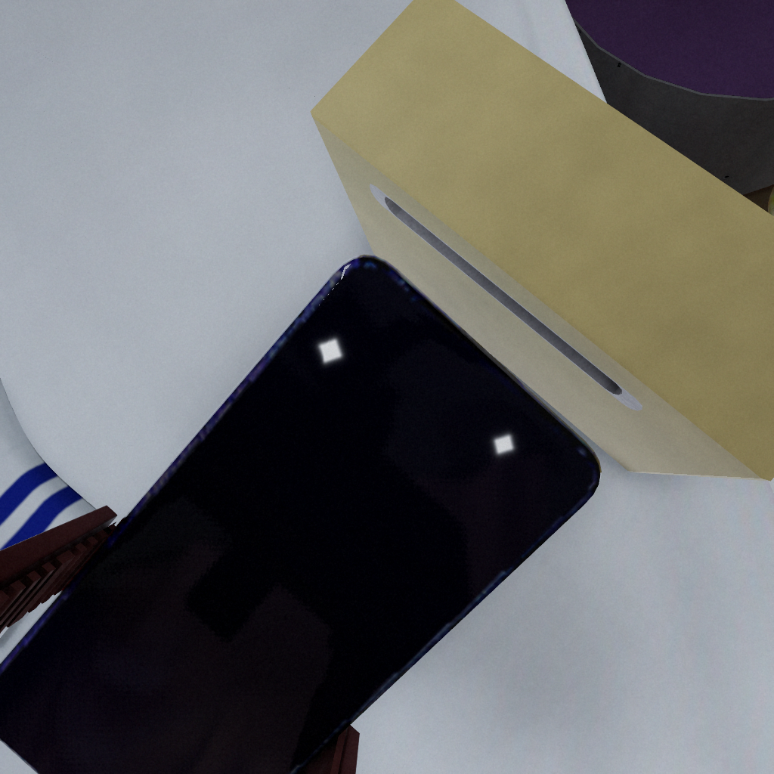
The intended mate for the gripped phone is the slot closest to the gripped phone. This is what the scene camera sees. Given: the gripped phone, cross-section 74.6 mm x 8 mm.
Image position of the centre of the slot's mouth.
(495, 291)
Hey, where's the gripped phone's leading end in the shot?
(491, 354)
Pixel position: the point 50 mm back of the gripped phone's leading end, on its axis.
(340, 513)
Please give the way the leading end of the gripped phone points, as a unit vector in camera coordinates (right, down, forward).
[0.67, -0.73, -0.16]
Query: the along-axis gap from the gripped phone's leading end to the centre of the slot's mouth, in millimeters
14.7 mm
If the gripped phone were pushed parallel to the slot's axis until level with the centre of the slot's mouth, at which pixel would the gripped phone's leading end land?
(537, 305)
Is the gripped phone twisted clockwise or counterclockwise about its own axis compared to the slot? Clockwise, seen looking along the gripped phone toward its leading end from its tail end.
Clockwise
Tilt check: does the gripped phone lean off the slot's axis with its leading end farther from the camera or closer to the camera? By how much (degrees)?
Closer, 9°
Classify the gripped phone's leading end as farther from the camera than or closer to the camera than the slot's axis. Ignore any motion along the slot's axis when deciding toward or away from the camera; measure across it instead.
Closer
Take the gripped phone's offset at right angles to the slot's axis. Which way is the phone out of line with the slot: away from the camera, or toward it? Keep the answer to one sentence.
It is out of line toward the camera.
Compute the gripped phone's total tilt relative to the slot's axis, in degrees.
9°
